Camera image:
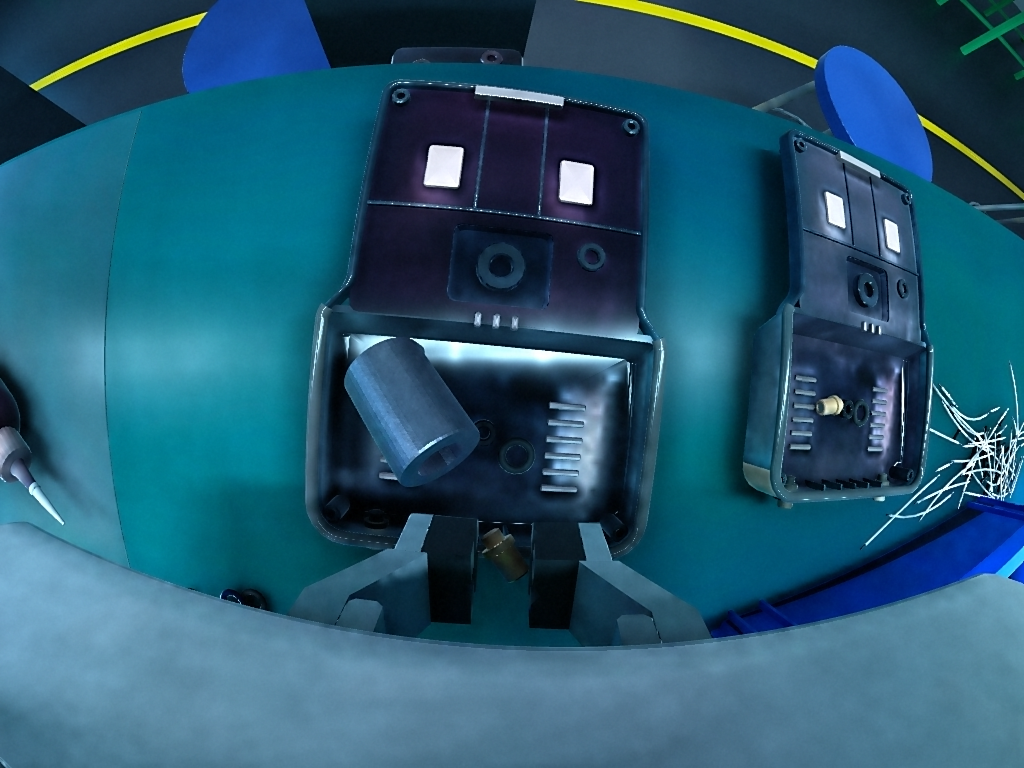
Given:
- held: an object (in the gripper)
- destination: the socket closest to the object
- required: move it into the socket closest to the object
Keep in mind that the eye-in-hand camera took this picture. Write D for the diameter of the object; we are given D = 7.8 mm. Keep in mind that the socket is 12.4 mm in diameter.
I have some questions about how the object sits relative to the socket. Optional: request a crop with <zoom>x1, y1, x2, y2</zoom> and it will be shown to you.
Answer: <zoom>360, 360, 590, 590</zoom>
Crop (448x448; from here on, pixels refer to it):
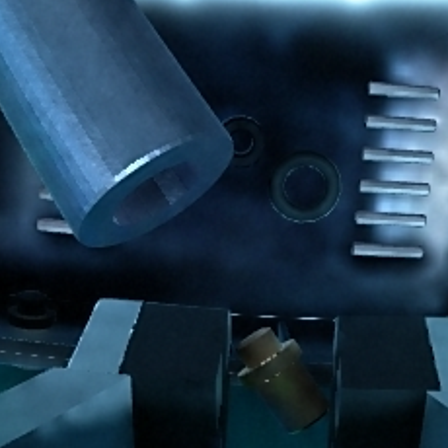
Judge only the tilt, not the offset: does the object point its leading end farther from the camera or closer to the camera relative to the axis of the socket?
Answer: closer
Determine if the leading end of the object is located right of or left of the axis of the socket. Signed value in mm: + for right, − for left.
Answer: -0.4
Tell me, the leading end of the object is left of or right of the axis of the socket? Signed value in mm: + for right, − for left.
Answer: -0.4
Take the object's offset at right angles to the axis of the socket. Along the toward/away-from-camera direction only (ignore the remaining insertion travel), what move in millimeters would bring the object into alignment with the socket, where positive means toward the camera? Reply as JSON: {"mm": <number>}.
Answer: {"mm": 1.7}
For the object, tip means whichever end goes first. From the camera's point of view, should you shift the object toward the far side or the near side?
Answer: The near side
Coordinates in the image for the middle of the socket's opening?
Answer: x=157, y=194
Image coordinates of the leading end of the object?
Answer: x=250, y=336
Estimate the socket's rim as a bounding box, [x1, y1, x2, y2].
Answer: [113, 161, 201, 225]
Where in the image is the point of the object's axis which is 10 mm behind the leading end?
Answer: x=299, y=407
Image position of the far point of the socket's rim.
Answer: x=167, y=207
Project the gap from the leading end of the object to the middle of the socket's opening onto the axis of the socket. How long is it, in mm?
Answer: 19.8 mm
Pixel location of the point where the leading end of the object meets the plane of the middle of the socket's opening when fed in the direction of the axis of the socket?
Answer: x=157, y=199
